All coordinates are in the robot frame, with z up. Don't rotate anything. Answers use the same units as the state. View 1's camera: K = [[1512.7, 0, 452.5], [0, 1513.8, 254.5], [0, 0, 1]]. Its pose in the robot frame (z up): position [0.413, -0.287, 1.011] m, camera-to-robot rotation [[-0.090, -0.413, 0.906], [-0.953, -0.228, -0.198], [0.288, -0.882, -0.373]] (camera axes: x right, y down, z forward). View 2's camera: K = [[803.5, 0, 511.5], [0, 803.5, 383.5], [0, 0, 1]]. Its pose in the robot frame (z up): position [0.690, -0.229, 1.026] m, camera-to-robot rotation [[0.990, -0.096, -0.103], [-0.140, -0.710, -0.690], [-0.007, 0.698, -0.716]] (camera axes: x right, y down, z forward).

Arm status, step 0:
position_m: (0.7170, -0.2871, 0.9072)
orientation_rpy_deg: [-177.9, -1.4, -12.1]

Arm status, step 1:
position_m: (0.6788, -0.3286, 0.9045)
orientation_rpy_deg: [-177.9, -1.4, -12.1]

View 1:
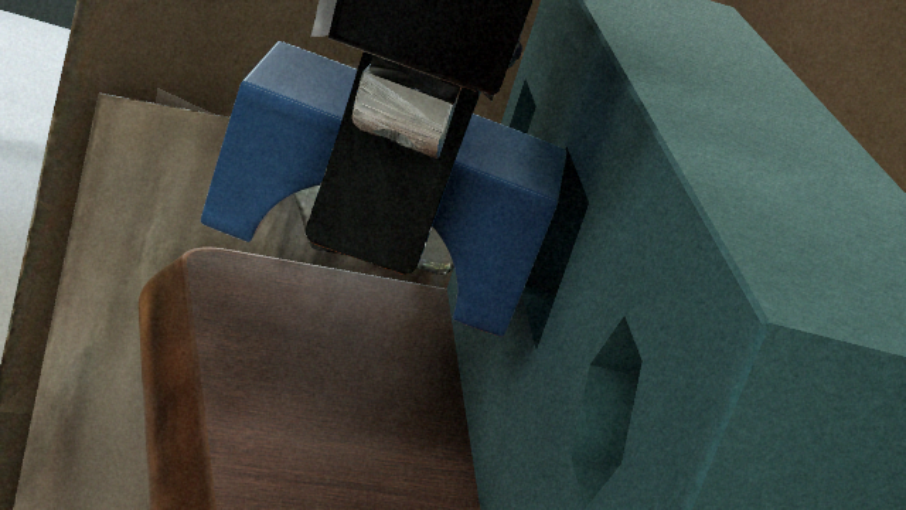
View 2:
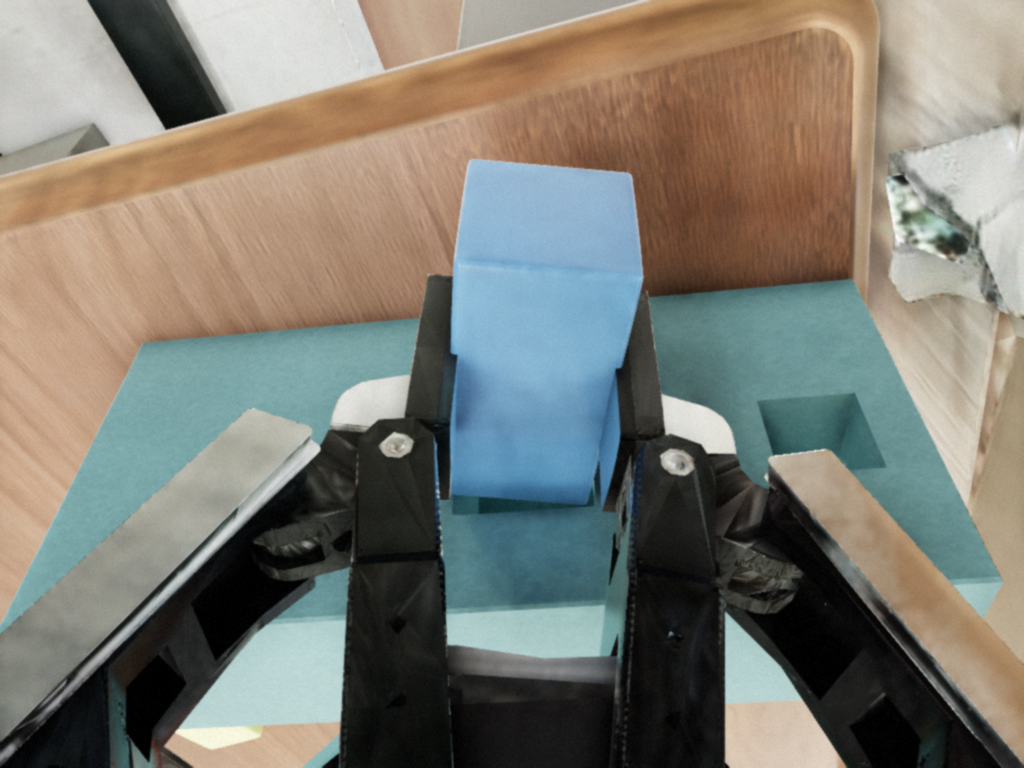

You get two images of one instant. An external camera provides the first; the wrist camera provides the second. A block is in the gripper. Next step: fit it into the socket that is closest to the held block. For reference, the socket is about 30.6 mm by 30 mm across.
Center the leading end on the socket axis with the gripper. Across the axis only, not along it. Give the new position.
(0.6792, -0.3286, 0.9045)
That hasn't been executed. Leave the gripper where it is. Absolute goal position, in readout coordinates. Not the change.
(0.6788, -0.3286, 0.9045)
